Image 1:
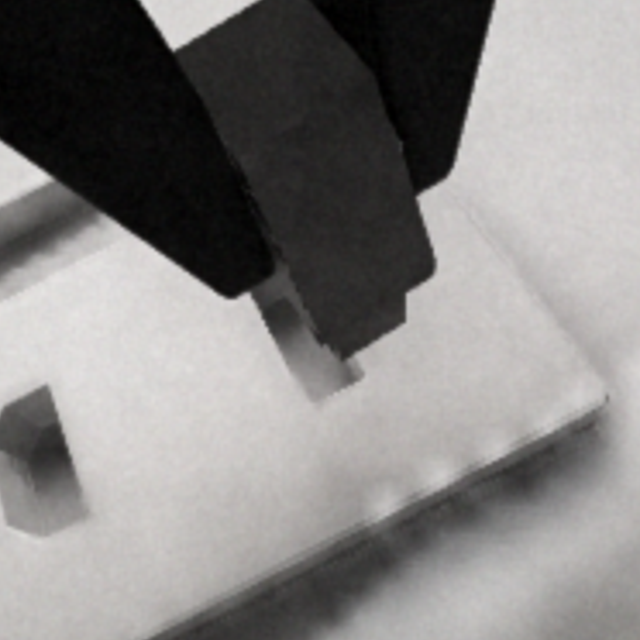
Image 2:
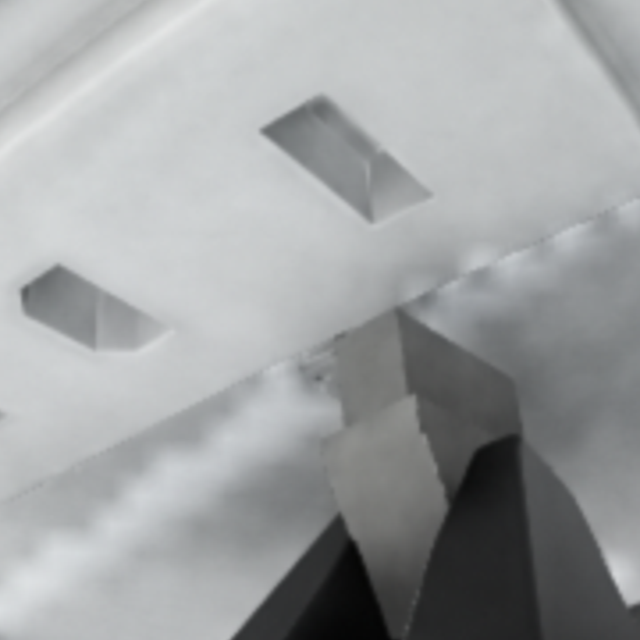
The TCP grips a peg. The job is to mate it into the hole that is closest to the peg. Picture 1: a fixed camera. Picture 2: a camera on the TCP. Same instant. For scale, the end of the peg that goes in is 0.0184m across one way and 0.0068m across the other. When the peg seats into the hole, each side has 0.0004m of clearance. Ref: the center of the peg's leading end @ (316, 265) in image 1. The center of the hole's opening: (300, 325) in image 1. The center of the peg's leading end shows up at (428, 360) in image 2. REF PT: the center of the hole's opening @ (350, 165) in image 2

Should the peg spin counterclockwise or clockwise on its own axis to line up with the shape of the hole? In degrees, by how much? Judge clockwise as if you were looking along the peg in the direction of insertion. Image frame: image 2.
Clockwise, 5 degrees
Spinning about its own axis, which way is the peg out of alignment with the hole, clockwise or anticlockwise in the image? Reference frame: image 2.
It's out anticlockwise.
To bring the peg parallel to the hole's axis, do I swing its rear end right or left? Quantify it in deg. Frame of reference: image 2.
0 degrees
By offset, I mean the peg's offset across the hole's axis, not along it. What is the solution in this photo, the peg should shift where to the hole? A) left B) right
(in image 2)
A
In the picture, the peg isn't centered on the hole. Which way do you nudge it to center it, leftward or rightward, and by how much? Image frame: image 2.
Leftward, 4.8 mm
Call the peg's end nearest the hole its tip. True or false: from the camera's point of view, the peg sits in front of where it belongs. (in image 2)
False
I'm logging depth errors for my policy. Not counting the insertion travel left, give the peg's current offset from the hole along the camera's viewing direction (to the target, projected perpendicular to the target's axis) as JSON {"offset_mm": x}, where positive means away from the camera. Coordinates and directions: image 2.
{"offset_mm": 3.5}
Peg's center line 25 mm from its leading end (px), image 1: (266, 72)
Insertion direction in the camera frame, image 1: [0.23, 0.43, 0.88]
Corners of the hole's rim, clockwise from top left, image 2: (258, 131), (322, 93), (434, 197), (374, 228)
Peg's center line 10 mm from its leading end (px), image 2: (444, 459)
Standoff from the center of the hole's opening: 21.7 mm
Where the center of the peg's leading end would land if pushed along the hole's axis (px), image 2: (401, 181)
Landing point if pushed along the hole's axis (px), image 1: (339, 351)
